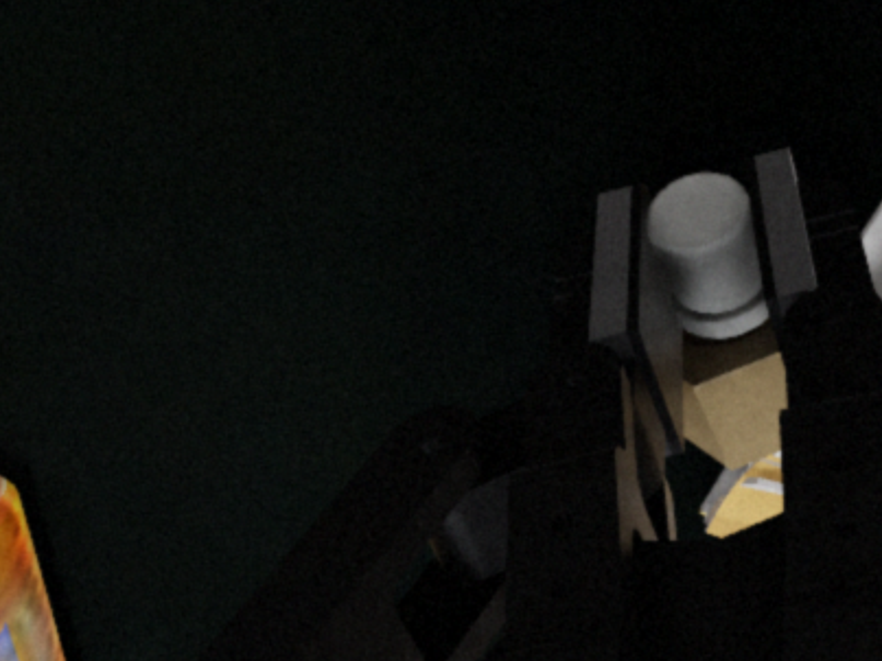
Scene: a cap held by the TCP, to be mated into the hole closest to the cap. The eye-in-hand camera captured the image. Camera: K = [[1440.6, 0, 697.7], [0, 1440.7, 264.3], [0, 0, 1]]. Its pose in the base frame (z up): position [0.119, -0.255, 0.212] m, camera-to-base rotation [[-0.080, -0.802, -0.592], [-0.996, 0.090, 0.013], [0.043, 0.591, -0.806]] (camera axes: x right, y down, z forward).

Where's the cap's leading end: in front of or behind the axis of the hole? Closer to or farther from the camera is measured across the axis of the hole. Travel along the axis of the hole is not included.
In front

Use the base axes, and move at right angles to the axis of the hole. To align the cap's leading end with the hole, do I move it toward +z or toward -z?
-z

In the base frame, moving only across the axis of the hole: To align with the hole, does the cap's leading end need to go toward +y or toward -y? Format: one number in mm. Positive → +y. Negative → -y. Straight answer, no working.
1.6

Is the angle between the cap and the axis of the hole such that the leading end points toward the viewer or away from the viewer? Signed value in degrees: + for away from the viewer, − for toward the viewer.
-0.7

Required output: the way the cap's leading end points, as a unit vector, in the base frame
[-0.95, -0.17, -0.25]

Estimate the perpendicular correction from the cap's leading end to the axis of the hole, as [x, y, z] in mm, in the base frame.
[0.6, 1.6, -3.0]

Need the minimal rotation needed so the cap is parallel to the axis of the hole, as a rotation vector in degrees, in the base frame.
[0, -1, 1]

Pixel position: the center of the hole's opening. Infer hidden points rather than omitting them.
(719, 286)

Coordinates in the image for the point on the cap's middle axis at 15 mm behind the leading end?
(703, 228)

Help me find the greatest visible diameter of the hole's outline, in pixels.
142 px

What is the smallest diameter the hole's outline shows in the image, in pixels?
111 px

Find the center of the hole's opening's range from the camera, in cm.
22.2 cm

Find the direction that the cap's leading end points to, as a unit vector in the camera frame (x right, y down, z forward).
[0.24, 0.60, 0.77]

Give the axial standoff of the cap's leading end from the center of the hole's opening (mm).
2.9 mm

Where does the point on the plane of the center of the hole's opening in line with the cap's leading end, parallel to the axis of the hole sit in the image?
(730, 300)

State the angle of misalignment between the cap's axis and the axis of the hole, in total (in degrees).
0.9 degrees
